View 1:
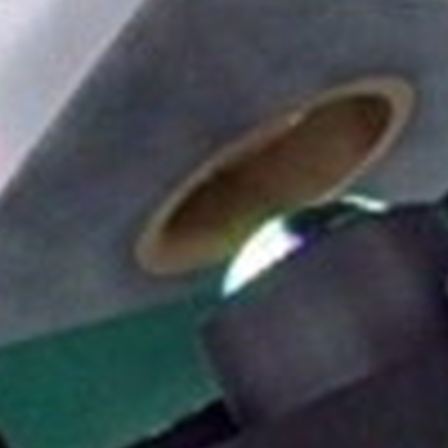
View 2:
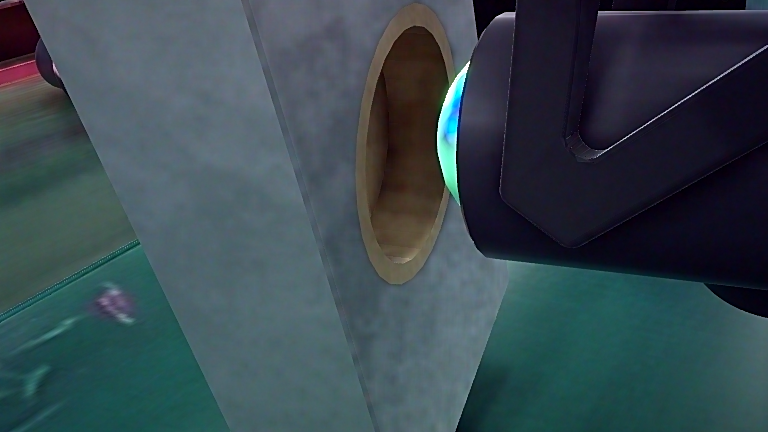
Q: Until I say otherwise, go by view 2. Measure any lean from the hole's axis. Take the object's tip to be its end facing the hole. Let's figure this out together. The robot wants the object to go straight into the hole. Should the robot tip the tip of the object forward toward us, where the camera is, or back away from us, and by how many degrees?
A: Forward toward us, 4 degrees.
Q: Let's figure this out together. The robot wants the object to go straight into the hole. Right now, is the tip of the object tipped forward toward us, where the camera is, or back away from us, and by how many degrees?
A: Back away from us, 4 degrees.
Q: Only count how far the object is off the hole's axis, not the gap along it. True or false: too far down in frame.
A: False
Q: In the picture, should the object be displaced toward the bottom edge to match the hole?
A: Yes
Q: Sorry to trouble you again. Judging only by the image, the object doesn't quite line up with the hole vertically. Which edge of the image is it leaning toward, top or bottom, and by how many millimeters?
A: Top, 2.7 mm
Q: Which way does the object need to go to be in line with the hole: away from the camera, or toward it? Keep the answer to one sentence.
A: It needs to go away from the camera.
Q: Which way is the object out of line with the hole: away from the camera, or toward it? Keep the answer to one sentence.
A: It is out of line toward the camera.
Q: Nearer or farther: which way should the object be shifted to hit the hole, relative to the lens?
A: Farther
